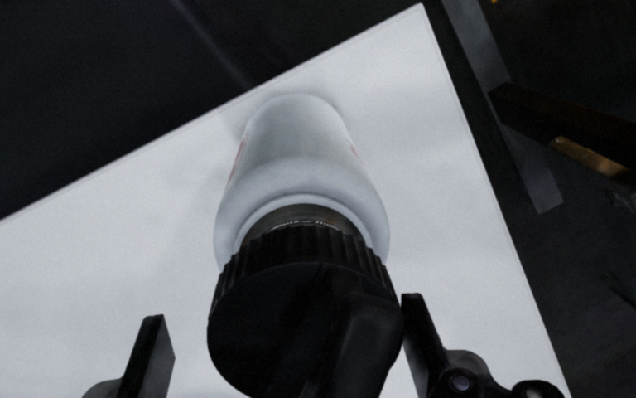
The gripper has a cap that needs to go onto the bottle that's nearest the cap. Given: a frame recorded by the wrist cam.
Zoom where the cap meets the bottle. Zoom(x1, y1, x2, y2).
zoom(150, 48, 500, 398)
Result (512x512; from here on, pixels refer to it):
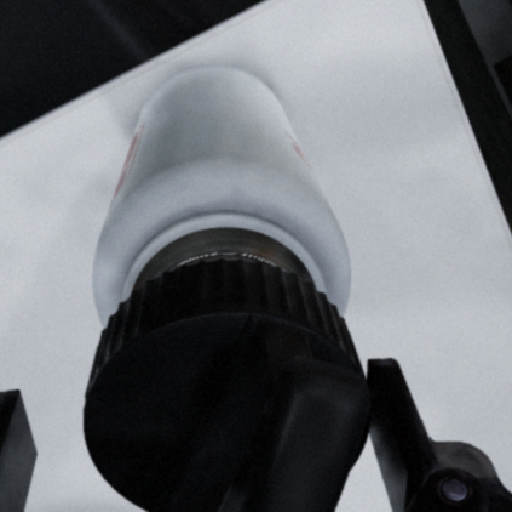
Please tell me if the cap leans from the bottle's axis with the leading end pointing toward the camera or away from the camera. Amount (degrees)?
Toward, 7 degrees
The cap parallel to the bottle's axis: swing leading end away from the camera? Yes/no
Yes
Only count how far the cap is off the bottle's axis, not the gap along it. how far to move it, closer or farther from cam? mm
farther, 6.4 mm
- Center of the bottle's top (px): x=226, y=338
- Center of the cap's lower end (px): x=225, y=367
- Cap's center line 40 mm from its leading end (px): x=232, y=488
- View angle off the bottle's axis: 31 degrees
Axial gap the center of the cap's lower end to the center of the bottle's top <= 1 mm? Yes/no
No
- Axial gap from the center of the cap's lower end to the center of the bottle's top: 25.3 mm
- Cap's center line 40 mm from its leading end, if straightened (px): x=231, y=471
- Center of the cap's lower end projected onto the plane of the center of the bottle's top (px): x=223, y=319
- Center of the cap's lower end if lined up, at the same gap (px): x=229, y=387
